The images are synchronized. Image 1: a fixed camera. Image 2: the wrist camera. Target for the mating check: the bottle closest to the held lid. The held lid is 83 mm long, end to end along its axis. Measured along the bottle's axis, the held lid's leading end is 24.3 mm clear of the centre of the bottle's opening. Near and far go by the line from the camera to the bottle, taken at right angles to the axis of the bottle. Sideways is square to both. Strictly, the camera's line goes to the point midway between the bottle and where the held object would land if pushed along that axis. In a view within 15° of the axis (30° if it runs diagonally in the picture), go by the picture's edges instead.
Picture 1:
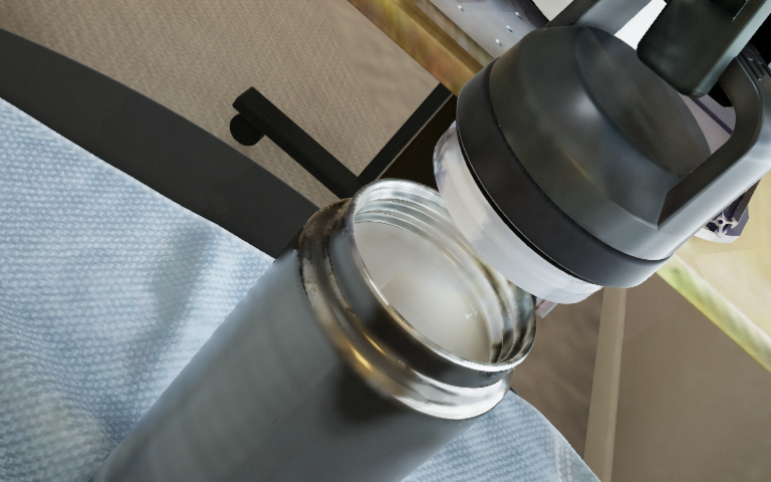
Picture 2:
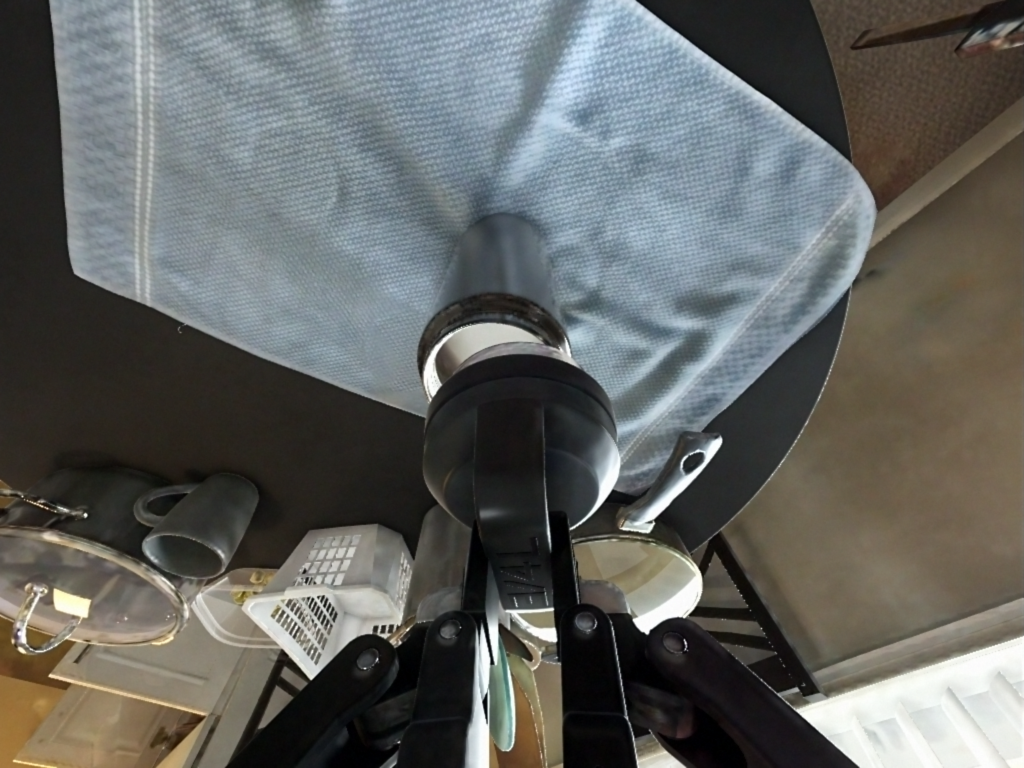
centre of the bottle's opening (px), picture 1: [447, 267]
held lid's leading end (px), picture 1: [518, 211]
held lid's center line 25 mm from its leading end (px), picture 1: [575, 162]
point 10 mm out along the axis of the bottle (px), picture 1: [467, 248]
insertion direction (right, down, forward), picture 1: [-0.57, 0.60, 0.56]
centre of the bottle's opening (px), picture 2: [493, 385]
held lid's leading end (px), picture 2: [519, 404]
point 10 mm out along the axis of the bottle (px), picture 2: [492, 397]
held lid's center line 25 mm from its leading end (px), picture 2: [520, 443]
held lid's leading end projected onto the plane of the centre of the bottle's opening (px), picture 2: [518, 375]
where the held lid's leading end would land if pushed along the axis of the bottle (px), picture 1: [470, 257]
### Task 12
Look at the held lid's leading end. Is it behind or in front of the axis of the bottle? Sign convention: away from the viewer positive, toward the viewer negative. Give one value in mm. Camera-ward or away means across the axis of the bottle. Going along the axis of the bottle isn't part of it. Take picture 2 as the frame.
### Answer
-6.4
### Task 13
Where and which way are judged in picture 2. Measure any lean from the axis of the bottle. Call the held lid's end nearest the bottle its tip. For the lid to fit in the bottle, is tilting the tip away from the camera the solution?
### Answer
Yes
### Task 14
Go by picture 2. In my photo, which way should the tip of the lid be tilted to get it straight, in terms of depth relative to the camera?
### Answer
Away from the camera
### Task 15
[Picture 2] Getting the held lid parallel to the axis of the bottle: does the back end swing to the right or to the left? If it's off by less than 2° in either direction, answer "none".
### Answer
none
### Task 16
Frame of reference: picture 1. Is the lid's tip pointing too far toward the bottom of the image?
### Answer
No
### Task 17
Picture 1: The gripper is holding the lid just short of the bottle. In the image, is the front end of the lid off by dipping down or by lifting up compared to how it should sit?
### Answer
up
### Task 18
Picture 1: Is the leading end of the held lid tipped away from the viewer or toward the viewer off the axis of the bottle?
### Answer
away
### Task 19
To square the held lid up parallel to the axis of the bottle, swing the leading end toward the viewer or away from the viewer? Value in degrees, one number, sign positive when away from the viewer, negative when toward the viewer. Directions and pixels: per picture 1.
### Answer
-2.1
